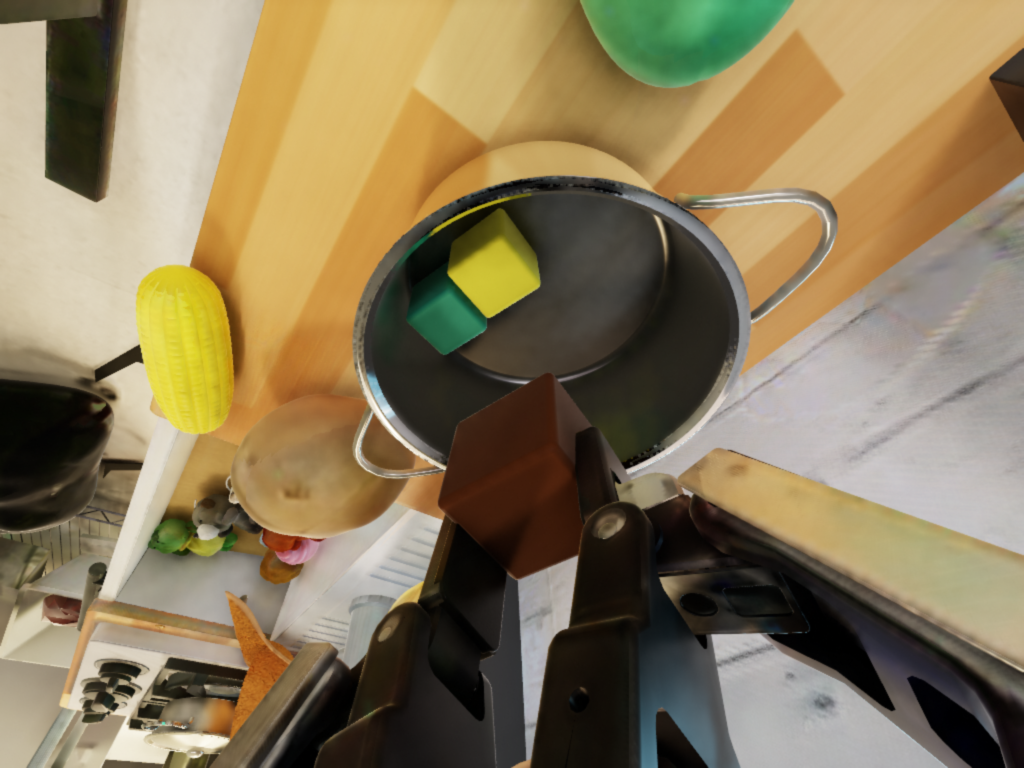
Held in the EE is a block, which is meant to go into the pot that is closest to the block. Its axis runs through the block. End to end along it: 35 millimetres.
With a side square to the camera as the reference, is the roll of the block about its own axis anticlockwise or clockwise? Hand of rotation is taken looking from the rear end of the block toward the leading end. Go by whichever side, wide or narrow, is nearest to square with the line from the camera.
anticlockwise
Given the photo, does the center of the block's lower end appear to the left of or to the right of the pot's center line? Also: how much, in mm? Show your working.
Leading end at (533,435), pot at (549,377)
Gap along the axis ≈ 21.2 mm
Pushed straight in, it lands at (530,389)
Its miss has a component of 19.8 px to the left
Scale that way ≈ 2.93 px/mm
Offset = 19.8 / 2.93 = 6.8 mm
Final answer: 6.8 mm left
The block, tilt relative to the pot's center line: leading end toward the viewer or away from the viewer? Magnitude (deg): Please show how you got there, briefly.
Leading end at (533,435)
30 mm back along its center line: (532,507)
If it were straight, that would be at (538,521)
The difference has a component of 12.5 px toward the viewer
At about 2.16 px/mm, that's 12.5 / 2.16 = 5.8 mm
Its rear end leans asin(5.8 / 30) = 11° that way, so its leading end points away from the viewer
Final answer: 11 degrees away
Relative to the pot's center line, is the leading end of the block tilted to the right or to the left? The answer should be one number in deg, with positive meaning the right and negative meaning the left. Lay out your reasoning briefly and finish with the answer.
Leading end at (533,435)
30 mm back along its center line: (532,507)
If it were straight, that would be at (538,521)
The difference has a component of 4.3 px to the left
At about 3.88 px/mm, that's 4.3 / 3.88 = 1.1 mm
Its rear end leans asin(1.1 / 30) = 2° that way, so its leading end points to the right
Final answer: 2
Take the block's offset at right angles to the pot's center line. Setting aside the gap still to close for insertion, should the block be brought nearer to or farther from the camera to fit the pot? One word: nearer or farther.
nearer
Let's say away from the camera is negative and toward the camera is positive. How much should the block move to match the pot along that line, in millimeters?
+4.8 mm
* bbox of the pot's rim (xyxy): [364, 193, 738, 485]
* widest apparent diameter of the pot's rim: 375 px
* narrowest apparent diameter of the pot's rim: 291 px
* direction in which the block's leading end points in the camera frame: [0.04, -0.51, 0.86]
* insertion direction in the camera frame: [-0.01, -0.66, 0.75]
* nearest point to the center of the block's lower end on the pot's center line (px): (554,423)
